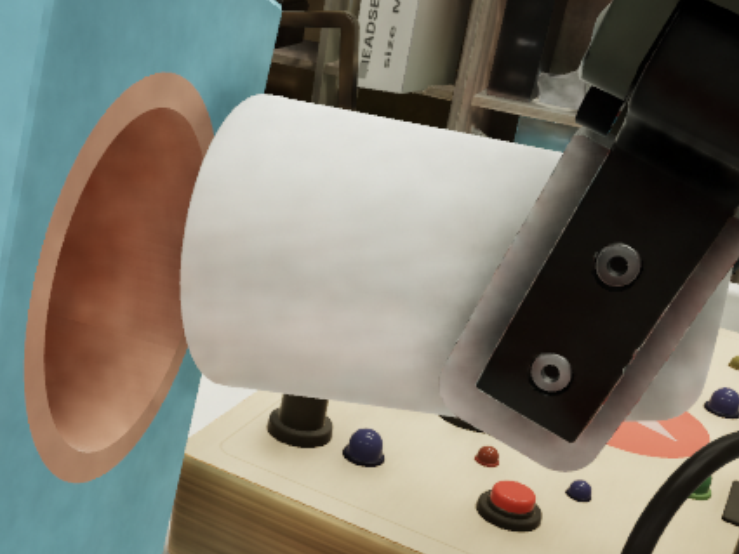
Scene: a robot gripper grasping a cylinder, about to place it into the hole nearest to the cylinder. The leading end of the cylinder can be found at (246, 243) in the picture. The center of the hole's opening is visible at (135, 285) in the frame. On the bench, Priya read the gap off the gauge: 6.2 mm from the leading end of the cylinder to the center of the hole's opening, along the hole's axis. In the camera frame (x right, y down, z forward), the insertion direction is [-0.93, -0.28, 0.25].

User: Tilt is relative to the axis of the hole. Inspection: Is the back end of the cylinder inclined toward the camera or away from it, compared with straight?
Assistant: The back end is inclined 6° toward the camera.
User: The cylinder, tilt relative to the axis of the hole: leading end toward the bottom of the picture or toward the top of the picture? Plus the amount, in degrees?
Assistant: down, 4°
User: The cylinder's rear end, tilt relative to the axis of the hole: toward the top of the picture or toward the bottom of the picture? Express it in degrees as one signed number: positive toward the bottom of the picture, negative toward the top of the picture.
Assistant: -4
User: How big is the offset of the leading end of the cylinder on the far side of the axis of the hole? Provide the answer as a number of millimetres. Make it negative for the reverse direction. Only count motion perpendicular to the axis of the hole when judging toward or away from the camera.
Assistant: +24
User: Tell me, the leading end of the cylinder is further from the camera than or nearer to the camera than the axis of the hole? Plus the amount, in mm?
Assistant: further, 24 mm
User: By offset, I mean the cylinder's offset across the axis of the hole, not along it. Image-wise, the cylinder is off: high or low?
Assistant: High
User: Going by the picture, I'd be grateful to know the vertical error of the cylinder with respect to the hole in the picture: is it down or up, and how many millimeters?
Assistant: Up, 10 mm
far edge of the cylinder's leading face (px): (294, 258)
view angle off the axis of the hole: 67°
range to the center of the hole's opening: 14.7 cm
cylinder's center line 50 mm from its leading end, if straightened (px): (563, 324)
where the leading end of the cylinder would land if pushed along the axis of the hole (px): (210, 234)
